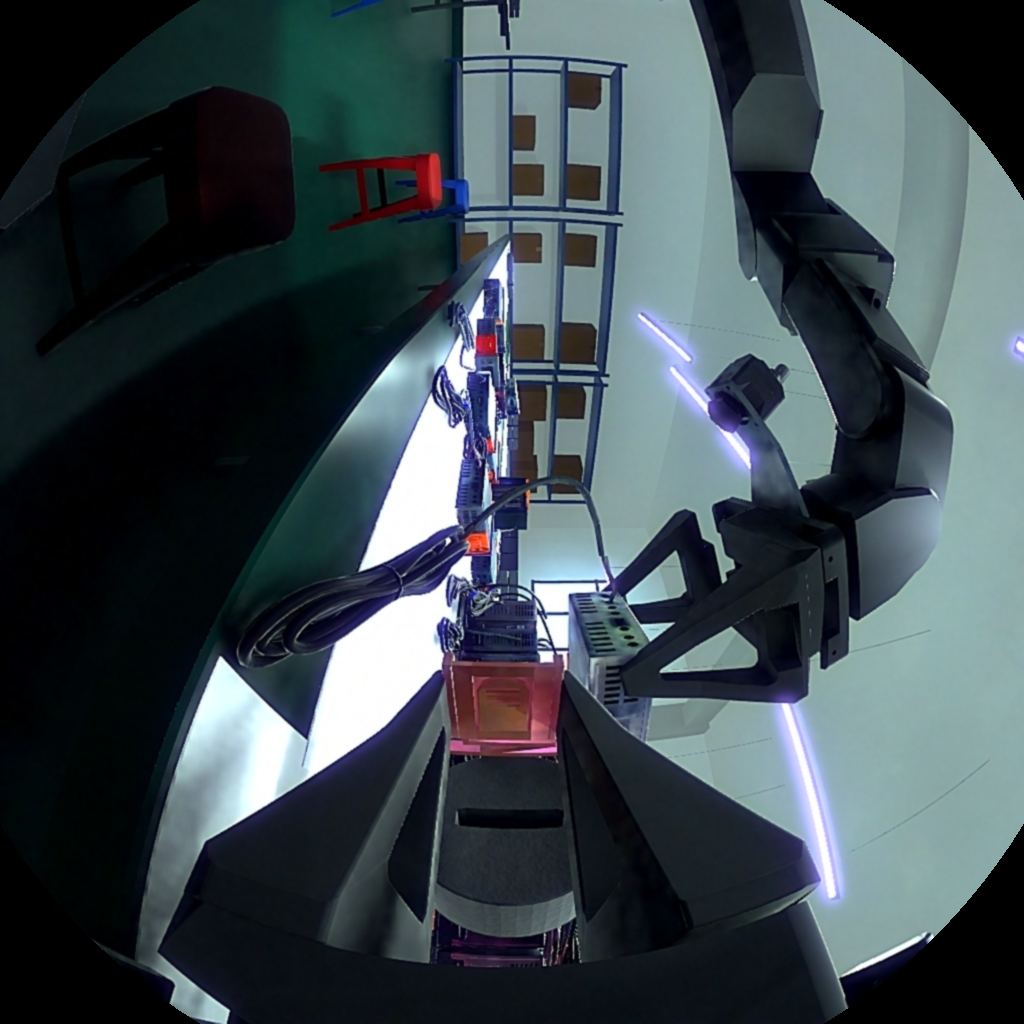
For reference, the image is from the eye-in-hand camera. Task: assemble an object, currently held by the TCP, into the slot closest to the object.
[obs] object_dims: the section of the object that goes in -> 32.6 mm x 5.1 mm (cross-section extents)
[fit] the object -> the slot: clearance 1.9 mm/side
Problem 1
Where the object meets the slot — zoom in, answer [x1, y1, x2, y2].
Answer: [330, 550, 680, 900]
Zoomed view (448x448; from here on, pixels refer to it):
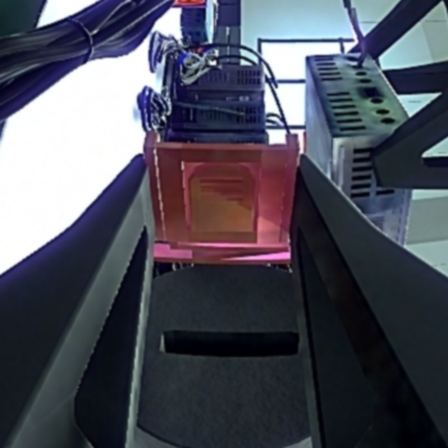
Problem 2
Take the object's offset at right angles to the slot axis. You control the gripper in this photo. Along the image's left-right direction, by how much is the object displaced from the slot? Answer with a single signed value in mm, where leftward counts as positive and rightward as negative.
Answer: +2 mm
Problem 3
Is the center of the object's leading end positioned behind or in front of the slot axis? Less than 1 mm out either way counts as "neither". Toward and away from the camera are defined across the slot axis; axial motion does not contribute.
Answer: neither
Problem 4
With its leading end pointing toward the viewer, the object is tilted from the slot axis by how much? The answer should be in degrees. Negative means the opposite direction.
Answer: -11
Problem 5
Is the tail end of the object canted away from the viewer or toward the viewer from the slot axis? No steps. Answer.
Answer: toward
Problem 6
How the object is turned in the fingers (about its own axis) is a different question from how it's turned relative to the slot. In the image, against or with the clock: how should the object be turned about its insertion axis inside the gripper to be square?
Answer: against the clock
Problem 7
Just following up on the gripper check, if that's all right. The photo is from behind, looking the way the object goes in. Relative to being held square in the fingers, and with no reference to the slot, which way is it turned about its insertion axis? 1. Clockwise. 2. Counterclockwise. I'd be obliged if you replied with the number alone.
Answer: 1
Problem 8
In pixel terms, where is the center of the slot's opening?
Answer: (231, 344)
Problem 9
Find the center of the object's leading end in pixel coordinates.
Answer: (223, 257)
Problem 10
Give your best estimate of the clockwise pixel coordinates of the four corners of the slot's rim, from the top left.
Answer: (162, 329), (299, 331), (302, 355), (159, 353)
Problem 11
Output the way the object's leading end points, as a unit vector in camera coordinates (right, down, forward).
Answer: [0.00, 0.94, 0.34]
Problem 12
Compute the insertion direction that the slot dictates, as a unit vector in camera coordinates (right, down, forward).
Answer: [-0.01, 0.99, 0.16]
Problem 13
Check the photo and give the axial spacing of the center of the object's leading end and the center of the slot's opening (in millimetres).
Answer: 33 mm
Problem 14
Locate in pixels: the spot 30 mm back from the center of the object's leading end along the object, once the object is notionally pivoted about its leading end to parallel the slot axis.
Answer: (222, 147)
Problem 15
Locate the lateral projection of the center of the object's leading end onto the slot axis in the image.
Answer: (231, 256)
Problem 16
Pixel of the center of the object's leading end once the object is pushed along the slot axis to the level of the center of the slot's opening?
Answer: (223, 344)
